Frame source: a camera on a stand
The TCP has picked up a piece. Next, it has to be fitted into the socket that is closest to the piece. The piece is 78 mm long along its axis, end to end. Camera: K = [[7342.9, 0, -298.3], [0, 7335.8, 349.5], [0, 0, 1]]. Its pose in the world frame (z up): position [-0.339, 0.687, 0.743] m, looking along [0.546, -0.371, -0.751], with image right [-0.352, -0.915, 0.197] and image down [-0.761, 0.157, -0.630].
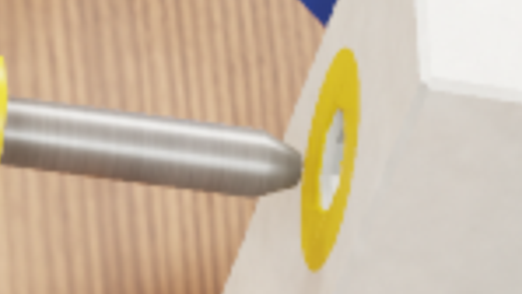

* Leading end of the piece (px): (299, 169)
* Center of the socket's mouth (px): (330, 159)
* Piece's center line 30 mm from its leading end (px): (43, 135)
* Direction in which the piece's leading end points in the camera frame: [0.98, 0.12, 0.17]
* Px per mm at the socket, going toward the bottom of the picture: 8.8
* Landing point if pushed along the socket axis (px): (330, 174)
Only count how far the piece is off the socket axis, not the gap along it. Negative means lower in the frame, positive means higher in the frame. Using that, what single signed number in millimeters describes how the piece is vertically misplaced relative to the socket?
-1.7 mm
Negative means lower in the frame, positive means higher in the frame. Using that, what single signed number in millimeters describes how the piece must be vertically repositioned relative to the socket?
+1.7 mm
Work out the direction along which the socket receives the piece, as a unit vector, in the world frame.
[-0.37, -0.93, 0.00]
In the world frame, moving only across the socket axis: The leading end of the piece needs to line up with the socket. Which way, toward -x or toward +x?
+x
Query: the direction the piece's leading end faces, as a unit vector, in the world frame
[-0.35, -0.94, -0.01]
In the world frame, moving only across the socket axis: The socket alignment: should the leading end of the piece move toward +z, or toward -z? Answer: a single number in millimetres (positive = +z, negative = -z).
0.2
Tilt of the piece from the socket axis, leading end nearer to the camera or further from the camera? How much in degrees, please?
Further, 2 degrees
